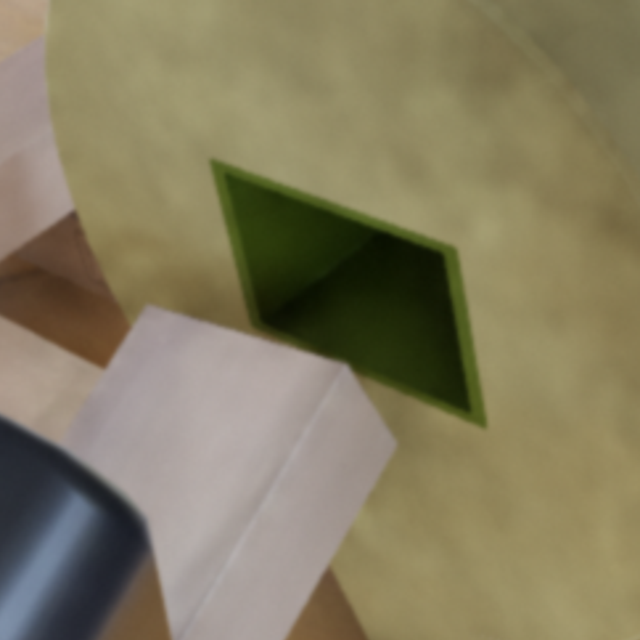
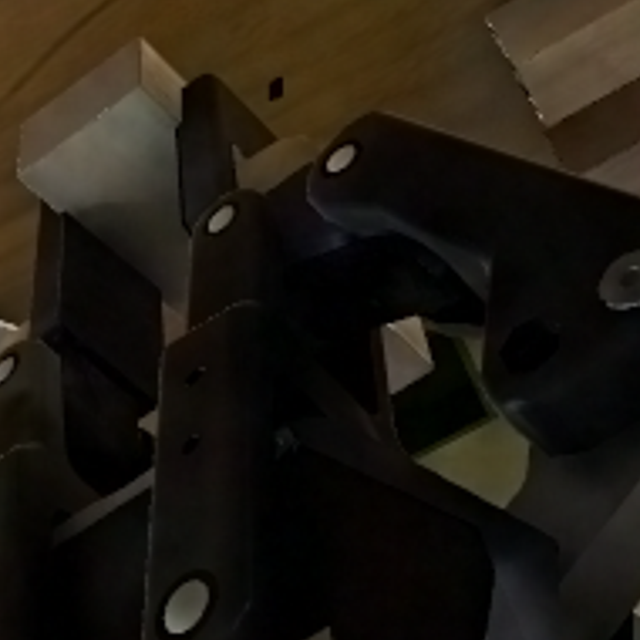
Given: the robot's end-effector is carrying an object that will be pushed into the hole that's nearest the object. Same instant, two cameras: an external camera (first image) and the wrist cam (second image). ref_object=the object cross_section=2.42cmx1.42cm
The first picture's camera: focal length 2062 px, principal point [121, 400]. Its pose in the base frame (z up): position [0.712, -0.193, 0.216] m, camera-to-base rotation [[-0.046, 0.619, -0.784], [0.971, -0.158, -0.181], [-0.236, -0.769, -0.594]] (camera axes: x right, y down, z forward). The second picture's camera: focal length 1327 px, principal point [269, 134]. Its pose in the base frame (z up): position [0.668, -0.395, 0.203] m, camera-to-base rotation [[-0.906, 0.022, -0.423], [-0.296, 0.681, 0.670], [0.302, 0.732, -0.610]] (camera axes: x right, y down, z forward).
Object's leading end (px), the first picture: [271, 372]
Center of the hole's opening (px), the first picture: [345, 290]
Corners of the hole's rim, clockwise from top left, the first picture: [223, 171], [443, 253], [472, 414], [260, 323]
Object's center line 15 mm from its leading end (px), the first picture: [193, 501]
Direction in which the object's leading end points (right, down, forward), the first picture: [0.51, -0.81, 0.28]
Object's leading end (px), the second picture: [370, 375]
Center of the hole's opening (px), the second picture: [397, 407]
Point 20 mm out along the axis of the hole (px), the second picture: [355, 371]
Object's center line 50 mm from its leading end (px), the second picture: [189, 208]
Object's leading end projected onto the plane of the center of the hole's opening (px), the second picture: [393, 394]
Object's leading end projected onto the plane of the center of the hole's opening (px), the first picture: [348, 311]

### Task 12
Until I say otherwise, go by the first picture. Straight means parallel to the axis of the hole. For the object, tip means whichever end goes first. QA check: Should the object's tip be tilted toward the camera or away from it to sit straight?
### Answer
The tip should be tilted 8.2° away from the camera.

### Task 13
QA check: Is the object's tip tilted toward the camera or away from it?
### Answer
The tip is tilted 8.2° toward the camera.

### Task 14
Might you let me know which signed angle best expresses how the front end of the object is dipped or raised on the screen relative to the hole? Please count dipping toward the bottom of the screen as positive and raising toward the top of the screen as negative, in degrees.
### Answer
-19.3°

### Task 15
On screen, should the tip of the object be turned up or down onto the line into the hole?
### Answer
down

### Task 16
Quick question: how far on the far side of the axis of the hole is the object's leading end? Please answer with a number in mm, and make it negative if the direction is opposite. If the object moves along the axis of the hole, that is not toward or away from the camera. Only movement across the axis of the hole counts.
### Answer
+1.8

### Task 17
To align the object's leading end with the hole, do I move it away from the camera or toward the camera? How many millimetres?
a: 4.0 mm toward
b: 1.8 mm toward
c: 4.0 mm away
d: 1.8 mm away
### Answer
b

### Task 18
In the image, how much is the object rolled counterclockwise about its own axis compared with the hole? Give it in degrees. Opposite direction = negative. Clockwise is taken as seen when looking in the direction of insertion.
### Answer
-1.7

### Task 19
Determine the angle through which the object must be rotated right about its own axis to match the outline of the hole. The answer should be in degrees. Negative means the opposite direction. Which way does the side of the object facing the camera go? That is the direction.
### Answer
-1.7
